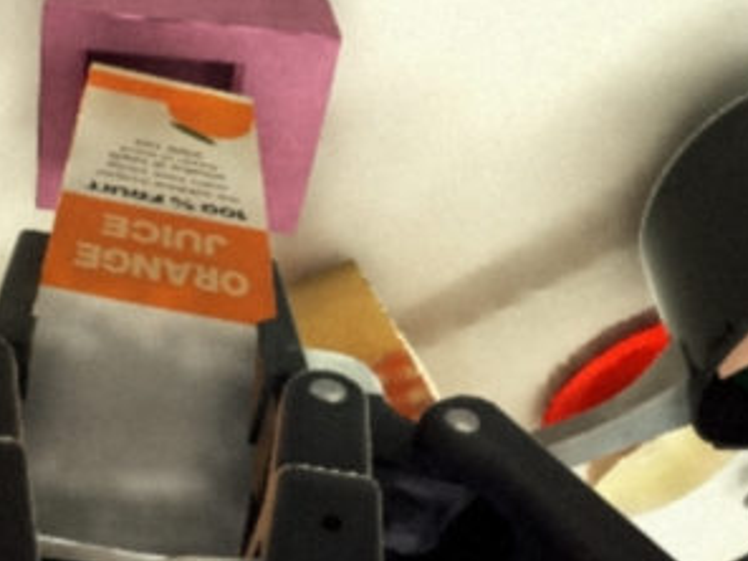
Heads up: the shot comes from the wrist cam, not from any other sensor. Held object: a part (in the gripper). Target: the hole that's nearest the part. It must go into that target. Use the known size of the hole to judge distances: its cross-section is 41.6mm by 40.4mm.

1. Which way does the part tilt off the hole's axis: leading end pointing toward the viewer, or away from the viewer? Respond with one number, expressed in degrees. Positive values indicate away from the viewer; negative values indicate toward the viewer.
0
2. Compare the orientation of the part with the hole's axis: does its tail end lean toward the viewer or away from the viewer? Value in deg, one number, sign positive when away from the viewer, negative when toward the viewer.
0
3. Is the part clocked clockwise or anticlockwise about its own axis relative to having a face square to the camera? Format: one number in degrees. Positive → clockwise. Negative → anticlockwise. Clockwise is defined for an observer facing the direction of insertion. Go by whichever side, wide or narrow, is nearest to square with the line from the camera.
10
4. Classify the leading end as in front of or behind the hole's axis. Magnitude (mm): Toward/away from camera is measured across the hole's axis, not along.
0.2 mm in front
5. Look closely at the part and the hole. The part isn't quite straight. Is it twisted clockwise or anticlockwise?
clockwise
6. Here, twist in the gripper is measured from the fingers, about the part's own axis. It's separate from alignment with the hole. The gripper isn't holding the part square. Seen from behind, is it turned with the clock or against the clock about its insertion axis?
It's turned with the clock.
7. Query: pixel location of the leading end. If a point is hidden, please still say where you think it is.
(152, 148)
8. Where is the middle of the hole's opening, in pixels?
(153, 128)
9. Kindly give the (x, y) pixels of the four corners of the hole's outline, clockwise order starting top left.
(77, 46), (246, 64), (221, 200), (70, 184)
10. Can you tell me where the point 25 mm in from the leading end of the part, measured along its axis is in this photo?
(146, 213)
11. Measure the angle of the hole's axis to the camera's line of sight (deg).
33
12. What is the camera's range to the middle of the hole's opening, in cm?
20.2 cm
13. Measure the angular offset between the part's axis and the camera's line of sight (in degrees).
35
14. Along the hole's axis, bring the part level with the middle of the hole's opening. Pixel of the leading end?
(153, 127)
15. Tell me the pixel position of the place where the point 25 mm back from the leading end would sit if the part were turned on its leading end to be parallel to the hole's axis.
(146, 213)
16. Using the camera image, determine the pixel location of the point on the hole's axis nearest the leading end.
(152, 148)
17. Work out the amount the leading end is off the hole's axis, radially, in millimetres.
0.2
